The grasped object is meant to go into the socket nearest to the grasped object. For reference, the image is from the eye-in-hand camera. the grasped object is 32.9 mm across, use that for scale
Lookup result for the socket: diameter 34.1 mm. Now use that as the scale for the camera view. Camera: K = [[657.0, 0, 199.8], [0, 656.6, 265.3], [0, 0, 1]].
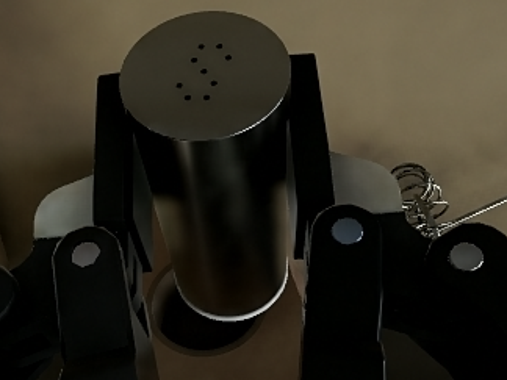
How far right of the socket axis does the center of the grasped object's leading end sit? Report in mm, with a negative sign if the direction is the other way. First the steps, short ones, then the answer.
Leading end at [230, 269], socket at [205, 301]
Gap along the axis ≈ 16.2 mm
Pushed straight in, it lands at [235, 297]
Its miss has a component of 29.5 px right
Scale that way ≈ 3.2 px/mm
Offset = 29.5 / 3.2 = 9.2 mm
Final answer: 9.2
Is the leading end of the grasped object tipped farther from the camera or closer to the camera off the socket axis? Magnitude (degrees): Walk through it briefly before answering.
If it were straight, the grasped object would be seen about 33° from end-on
It's seen about 27° from end-on
Its tail end leans 33 - 27 = 6° closer to the camera, so its leading end points farther from the camera
Final answer: farther, 6°
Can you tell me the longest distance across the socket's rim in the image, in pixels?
109 px
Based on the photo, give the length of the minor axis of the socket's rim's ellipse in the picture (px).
93 px
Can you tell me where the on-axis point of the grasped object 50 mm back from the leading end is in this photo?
[216, 168]
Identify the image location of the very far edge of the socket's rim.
[197, 256]
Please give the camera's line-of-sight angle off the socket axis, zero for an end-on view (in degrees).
31°
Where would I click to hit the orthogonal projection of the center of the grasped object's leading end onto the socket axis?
[199, 273]
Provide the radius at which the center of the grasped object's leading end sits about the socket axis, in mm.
9.2 mm
